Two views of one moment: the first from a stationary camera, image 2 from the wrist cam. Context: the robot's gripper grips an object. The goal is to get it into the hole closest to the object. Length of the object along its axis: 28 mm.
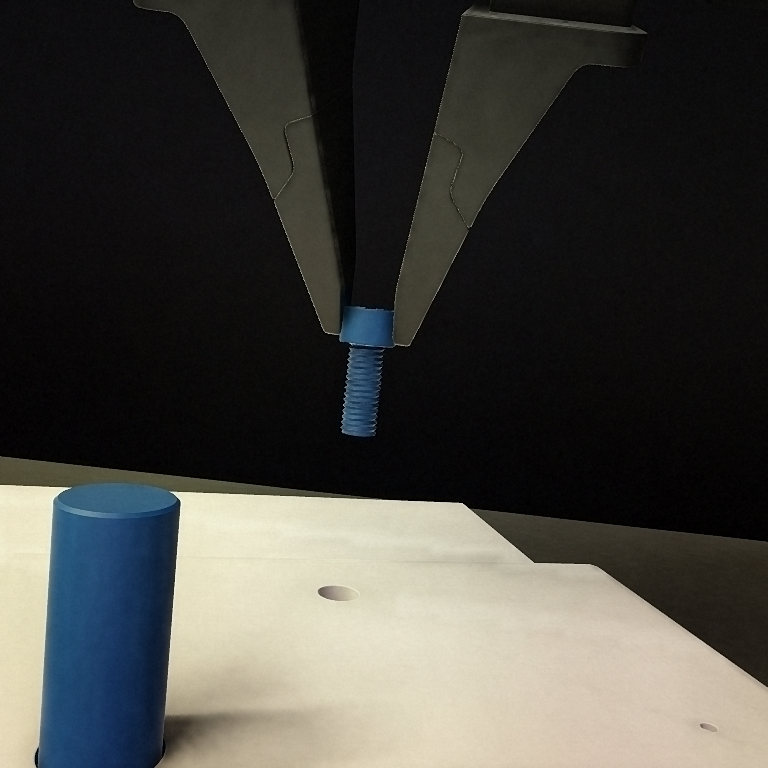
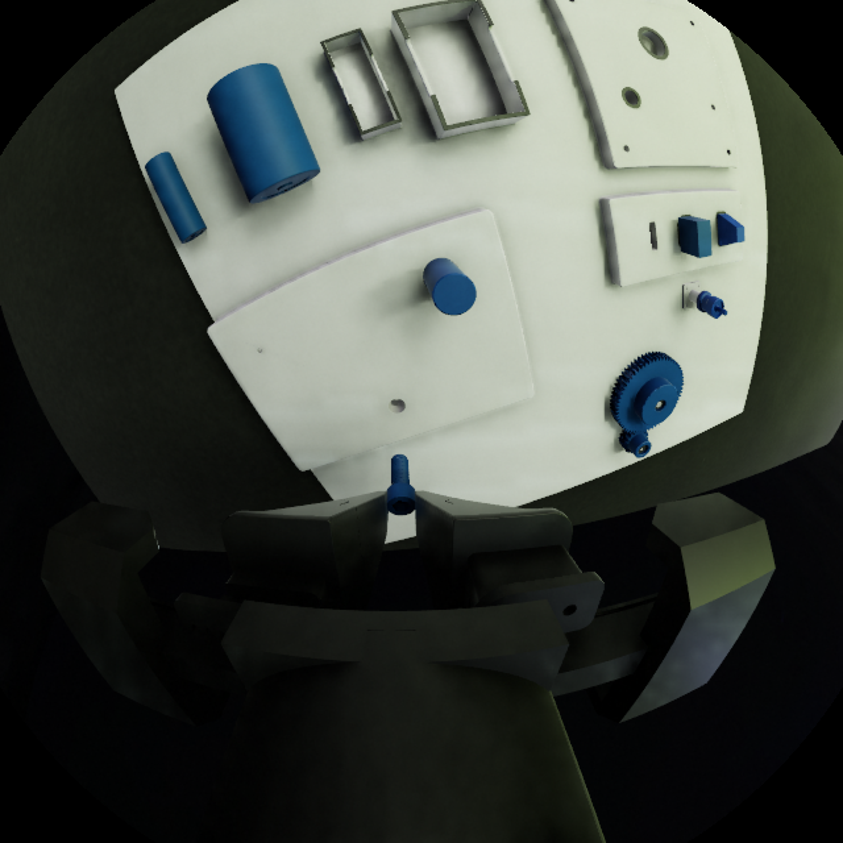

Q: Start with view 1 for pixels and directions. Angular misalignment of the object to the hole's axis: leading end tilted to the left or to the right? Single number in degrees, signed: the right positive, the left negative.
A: 0

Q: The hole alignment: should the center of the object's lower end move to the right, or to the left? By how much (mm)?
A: Left, 0.8 mm

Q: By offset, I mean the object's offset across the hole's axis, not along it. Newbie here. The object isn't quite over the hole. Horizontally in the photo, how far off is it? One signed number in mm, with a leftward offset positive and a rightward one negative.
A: -0.8 mm

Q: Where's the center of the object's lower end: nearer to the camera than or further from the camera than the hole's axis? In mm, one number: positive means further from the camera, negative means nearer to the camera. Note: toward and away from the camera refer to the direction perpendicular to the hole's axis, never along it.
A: 7.9

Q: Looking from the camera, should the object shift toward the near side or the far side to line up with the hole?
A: Near side
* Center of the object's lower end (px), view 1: [357, 433]
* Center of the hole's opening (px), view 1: [338, 592]
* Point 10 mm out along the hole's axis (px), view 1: [342, 548]
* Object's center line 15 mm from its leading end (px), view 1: [364, 367]
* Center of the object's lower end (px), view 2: [399, 460]
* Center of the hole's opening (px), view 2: [397, 406]
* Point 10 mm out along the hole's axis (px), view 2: [397, 416]
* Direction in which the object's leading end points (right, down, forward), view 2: [-0.07, -0.59, 0.81]
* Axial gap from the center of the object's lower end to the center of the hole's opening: 34.7 mm
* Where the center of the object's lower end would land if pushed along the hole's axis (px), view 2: [397, 418]
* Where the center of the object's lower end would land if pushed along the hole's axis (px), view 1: [343, 580]

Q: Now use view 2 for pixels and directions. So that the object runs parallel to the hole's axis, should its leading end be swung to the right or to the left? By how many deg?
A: 0°

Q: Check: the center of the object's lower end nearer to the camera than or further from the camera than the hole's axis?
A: Further

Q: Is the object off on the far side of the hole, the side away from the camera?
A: Yes
